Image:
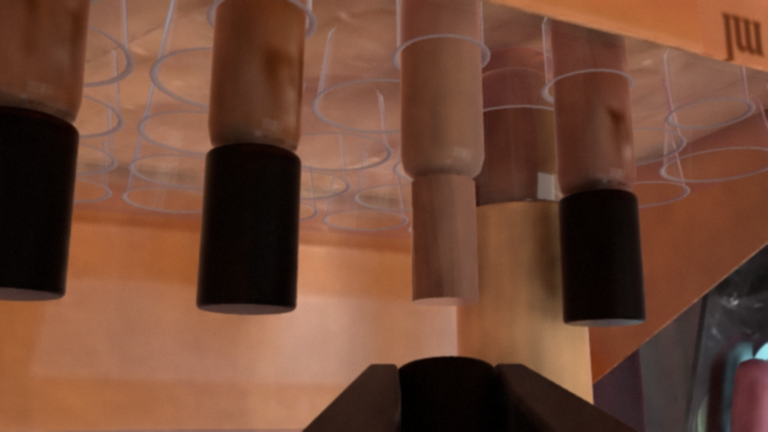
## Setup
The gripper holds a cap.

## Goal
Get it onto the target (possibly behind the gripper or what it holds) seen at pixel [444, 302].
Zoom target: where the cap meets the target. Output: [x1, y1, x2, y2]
[320, 162, 590, 432]
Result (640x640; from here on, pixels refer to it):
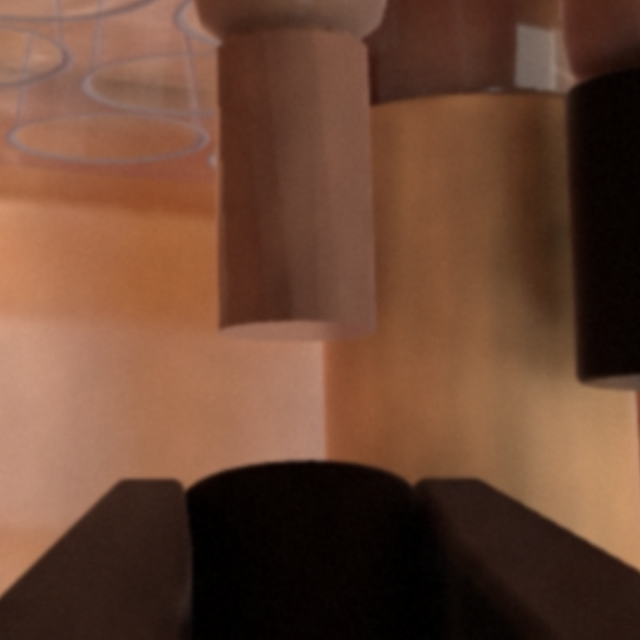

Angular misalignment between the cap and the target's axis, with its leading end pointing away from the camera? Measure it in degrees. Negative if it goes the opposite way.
13.7

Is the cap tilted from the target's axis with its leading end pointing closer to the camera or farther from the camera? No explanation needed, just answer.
Farther

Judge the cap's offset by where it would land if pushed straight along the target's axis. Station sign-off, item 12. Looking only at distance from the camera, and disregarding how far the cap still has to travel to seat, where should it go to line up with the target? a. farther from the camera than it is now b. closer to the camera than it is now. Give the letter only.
a

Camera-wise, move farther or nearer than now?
Farther

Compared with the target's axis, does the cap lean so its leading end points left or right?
Left

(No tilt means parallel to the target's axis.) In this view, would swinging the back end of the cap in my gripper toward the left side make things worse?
No
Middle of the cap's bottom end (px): [297, 491]
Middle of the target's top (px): [296, 332]
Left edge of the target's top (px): [216, 332]
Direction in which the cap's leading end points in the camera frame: [-0.01, -0.88, 0.47]
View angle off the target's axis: 82.5°

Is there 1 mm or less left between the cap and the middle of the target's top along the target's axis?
No
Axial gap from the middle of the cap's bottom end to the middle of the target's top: 11 mm
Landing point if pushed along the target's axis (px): [293, 312]
